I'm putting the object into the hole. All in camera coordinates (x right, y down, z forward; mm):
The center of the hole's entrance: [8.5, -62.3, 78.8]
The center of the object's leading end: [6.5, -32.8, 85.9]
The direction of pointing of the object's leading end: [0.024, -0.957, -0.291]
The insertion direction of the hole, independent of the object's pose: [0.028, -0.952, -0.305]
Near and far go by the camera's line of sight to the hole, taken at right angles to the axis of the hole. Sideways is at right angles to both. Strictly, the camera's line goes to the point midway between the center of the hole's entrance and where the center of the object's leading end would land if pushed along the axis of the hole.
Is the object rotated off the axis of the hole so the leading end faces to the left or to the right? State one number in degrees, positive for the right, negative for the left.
0

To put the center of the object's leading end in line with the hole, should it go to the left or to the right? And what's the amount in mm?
right, 1 mm

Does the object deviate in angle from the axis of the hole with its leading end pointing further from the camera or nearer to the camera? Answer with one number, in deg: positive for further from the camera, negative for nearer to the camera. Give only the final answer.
1

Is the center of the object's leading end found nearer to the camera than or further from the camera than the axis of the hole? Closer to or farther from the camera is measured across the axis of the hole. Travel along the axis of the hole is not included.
nearer
